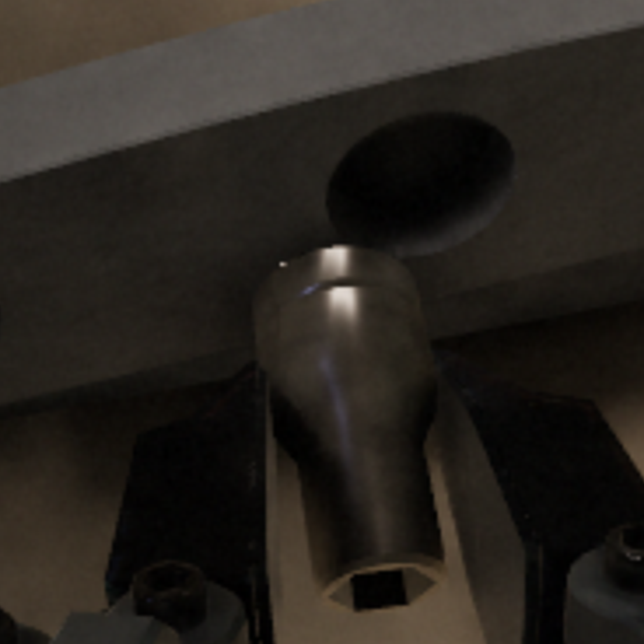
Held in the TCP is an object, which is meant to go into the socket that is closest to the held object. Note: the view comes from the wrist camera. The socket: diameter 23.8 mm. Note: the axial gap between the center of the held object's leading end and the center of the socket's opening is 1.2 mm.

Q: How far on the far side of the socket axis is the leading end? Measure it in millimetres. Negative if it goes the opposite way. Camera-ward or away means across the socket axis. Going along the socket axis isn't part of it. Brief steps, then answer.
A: Leading end at x=333, y=290, socket at x=422, y=188
Gap along the axis ≈ 1.2 mm
Pushed straight in, it lands at x=331, y=283
Its miss has a component of 65.1 px away from the camera
Scale that way ≈ 5.41 px/mm
Offset = 65.1 / 5.41 = 12.0 mm
Final answer: 12.0

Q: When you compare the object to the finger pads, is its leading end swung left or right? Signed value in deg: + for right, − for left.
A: -3

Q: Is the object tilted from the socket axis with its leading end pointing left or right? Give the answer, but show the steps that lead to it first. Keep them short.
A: Leading end at x=333, y=290
30 mm back along its center line: x=367, y=494
If it were straight, that would be at x=381, y=487
The difference has a component of 15.7 px left
At about 8.84 px/mm, that's 15.7 / 8.84 = 1.8 mm
Its tail end leans asin(1.8 / 30) = 3° that way, so its leading end points right
Final answer: Right
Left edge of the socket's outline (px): x=328, y=216
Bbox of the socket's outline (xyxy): [325, 111, 517, 257]
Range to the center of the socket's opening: 13.3 cm
